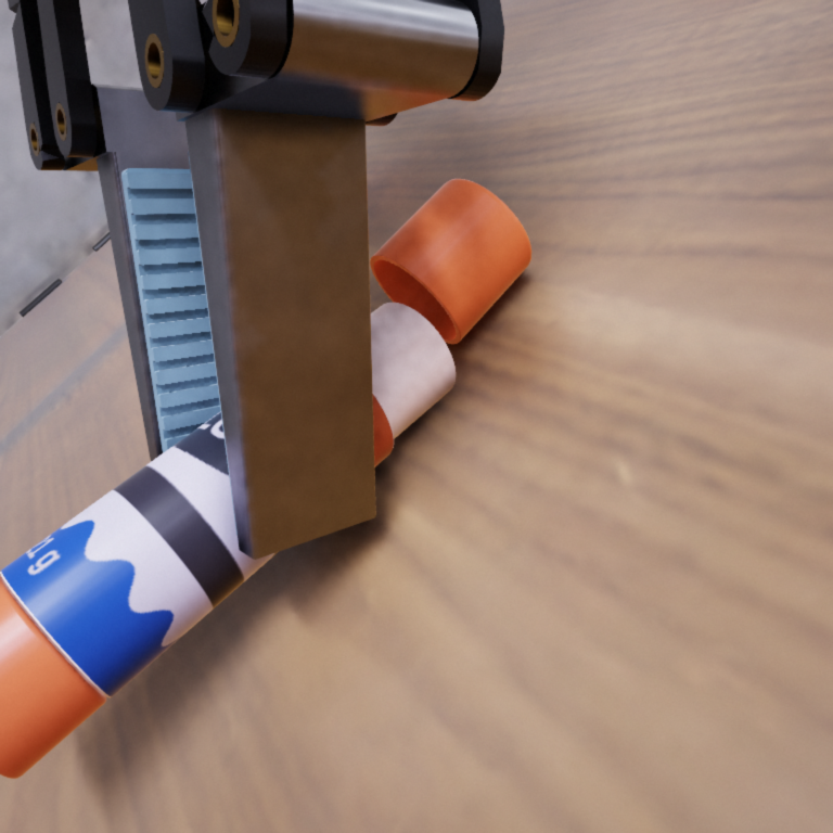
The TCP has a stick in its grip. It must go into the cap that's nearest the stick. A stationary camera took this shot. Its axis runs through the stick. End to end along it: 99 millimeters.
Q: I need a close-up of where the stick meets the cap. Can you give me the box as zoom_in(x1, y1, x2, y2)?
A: zoom_in(90, 210, 580, 700)
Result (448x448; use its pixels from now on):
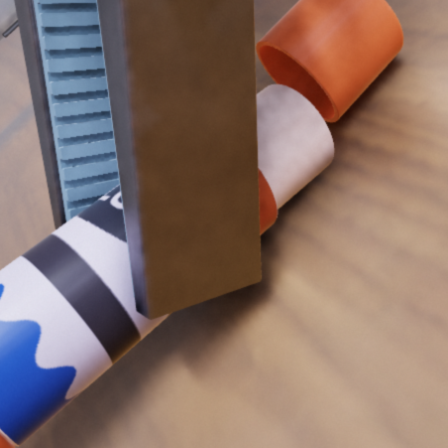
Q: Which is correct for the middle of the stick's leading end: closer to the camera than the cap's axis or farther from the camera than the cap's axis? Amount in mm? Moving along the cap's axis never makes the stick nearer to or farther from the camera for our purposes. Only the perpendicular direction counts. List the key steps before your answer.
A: Leading end at (296, 127), cap at (296, 83)
Gap along the axis ≈ 8.3 mm
Pushed straight in, it lands at (320, 101)
Its miss has a component of 3.4 px closer to the camera
Scale that way ≈ 1.26 px/mm
Offset = 3.4 / 1.26 = 2.7 mm
Answer: closer, 2.7 mm
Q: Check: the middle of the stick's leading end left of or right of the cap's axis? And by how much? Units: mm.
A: right, 7.0 mm
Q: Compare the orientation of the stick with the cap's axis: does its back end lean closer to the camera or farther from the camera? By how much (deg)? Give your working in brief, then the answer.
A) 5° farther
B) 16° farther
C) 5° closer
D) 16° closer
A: If it were straight, the stick would be seen about 76° from end-on
It's seen about 60° from end-on
Its back end leans 76 - 60 = 16° closer to the camera, so its leading end points farther from the camera
Answer: D
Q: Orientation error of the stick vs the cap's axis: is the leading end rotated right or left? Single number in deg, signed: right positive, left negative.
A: 8
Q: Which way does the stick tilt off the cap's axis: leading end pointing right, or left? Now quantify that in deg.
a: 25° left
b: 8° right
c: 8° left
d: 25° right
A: b
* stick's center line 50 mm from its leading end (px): (123, 265)
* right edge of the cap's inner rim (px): (332, 118)
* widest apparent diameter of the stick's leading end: 100 px
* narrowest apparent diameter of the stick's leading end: 50 px
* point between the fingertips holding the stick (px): (153, 255)
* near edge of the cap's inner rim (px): (306, 70)
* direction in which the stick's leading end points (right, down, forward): [0.67, -0.58, 0.45]
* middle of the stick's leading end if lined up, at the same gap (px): (272, 108)
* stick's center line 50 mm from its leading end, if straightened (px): (143, 291)
